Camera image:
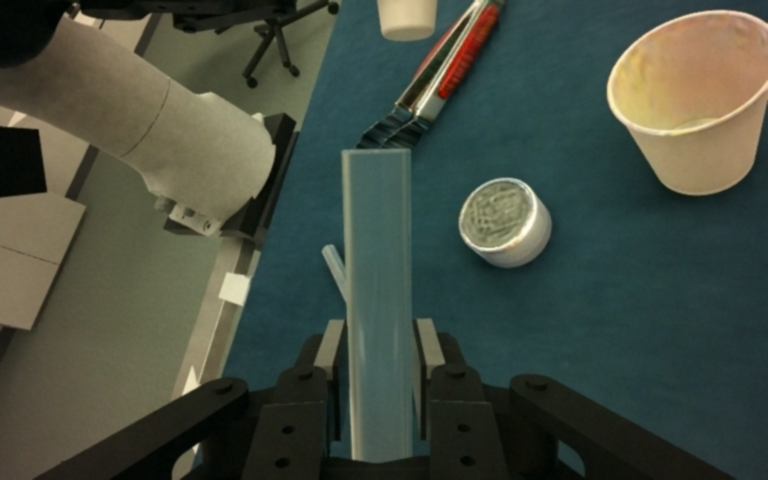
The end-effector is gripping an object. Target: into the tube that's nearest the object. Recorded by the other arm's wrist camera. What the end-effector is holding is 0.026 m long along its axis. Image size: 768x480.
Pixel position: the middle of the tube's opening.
[376, 149]
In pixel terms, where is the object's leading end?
[408, 35]
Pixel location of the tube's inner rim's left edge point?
[345, 149]
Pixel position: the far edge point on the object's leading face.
[407, 41]
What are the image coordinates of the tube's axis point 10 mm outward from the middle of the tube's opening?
[375, 115]
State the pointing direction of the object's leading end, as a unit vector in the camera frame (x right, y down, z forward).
[0.03, 0.98, 0.19]
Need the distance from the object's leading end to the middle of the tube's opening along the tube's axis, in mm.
32.3 mm
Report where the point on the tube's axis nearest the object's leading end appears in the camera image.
[373, 35]
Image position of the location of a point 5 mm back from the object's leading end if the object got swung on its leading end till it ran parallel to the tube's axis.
[407, 16]
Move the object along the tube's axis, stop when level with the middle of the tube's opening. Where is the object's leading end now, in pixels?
[408, 148]
